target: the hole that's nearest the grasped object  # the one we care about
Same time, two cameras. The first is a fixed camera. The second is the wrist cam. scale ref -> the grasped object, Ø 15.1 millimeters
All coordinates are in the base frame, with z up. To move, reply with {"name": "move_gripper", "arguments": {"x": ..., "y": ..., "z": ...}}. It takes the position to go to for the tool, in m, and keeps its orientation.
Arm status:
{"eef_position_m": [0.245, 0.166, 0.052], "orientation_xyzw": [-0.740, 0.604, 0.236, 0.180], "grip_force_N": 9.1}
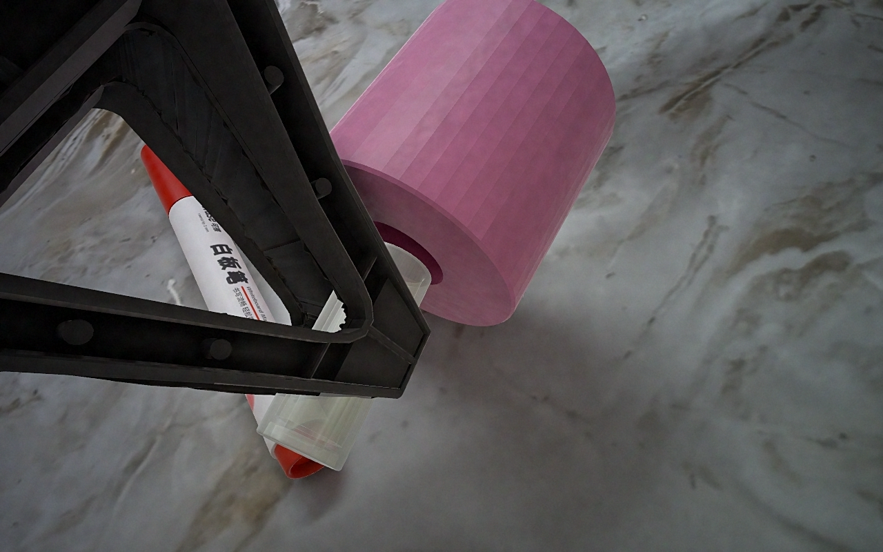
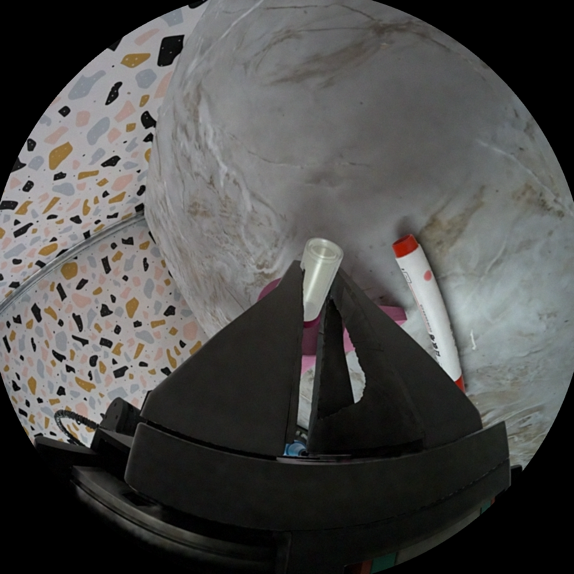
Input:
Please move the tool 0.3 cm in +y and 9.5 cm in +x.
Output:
{"name": "move_gripper", "arguments": {"x": 0.340, "y": 0.169, "z": 0.052}}
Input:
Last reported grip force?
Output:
9.1 N
